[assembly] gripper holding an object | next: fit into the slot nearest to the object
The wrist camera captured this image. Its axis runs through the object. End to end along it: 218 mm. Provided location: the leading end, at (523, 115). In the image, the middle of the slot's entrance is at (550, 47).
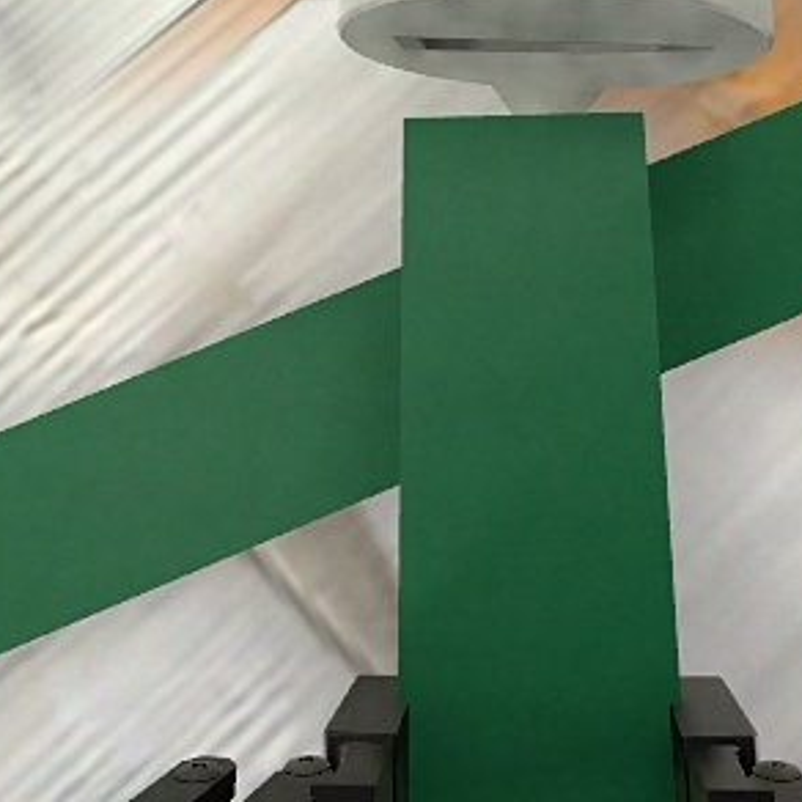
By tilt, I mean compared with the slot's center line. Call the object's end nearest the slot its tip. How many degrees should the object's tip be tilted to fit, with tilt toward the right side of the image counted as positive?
3°
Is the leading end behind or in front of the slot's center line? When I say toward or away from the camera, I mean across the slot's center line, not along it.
behind
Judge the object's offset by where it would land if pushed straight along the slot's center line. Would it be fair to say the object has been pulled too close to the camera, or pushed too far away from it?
pushed
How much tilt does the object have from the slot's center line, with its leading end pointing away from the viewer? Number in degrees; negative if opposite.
0
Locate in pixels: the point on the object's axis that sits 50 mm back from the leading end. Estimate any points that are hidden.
(534, 554)
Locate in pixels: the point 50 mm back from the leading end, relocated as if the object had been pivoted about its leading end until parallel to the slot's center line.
(510, 552)
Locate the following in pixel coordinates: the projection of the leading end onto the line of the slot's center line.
(549, 107)
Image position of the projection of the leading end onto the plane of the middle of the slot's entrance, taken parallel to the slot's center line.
(524, 57)
